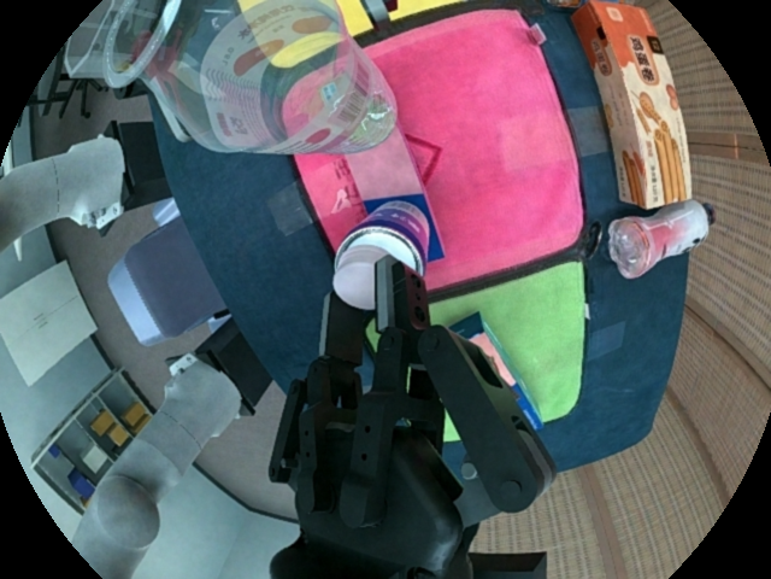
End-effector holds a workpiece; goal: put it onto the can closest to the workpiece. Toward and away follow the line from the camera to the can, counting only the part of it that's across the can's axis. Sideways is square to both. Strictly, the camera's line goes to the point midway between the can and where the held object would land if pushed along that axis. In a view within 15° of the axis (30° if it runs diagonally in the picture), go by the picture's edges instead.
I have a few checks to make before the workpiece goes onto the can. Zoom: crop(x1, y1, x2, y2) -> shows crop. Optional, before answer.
crop(300, 180, 440, 320)
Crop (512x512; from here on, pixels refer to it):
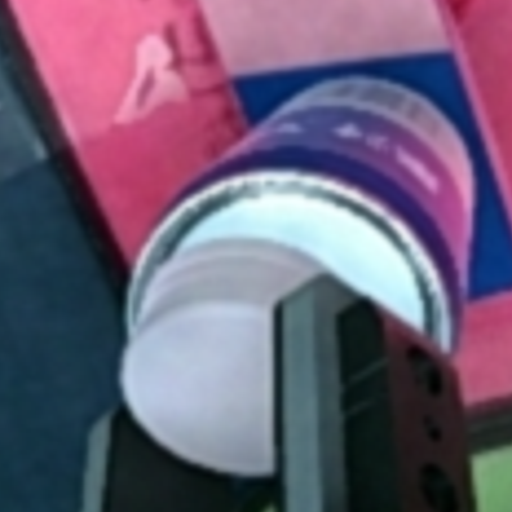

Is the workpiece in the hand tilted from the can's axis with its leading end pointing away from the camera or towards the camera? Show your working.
Leading end at [252, 327]
10 mm back along its center line: [241, 374]
If it were straight, that would be at [236, 354]
The difference has a component of 17.4 px away from the camera
At about 6.51 px/mm, that's 17.4 / 6.51 = 2.7 mm
Its tail end leans asin(2.7 / 10) = 16° that way, so its leading end points towards the camera
Final answer: Towards

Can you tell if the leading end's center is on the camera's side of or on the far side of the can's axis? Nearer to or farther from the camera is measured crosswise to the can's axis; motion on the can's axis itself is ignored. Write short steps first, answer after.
Leading end at [252, 327], can at [287, 329]
Gap along the axis ≈ 11.2 mm
Pushed straight on, it lands at [268, 301]
Its miss has a component of 15.7 px towards the camera
Scale that way ≈ 5.9 px/mm
Offset = 15.7 / 5.9 = 2.7 mm
Final answer: Camera's side
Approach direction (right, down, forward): [0.16, -0.43, 0.89]
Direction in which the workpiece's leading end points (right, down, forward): [0.11, -0.70, 0.70]
